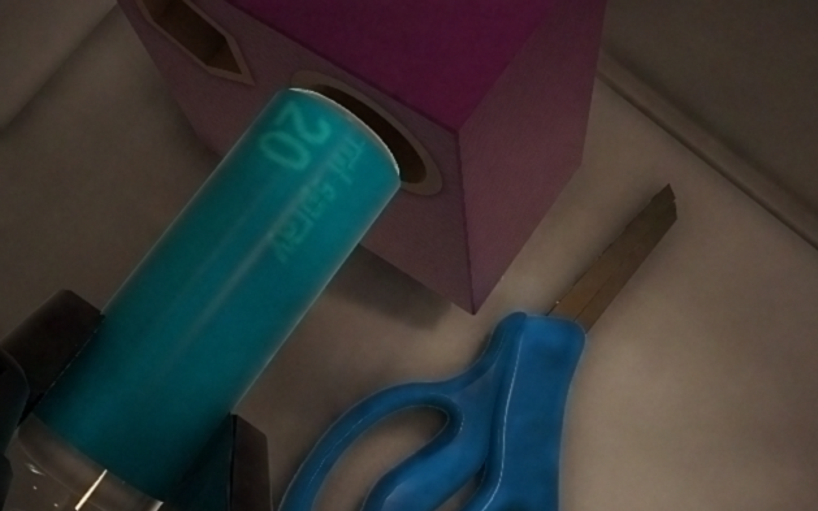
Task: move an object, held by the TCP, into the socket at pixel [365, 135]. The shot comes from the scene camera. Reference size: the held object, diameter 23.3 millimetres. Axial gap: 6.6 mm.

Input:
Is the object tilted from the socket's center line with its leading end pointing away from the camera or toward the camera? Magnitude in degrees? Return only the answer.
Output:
toward, 1°

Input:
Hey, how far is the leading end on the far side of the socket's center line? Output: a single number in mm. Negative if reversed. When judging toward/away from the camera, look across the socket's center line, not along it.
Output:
-15.4

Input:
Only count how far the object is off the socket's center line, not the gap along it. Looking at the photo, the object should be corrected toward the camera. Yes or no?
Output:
No

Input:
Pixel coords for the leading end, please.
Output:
[345, 131]

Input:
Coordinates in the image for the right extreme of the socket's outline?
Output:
[423, 181]

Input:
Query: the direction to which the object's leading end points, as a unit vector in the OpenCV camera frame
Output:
[0.57, -0.79, 0.23]

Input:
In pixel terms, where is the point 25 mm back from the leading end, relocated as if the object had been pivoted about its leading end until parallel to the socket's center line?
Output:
[245, 258]

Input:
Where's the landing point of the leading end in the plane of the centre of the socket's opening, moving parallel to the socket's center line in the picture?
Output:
[370, 99]
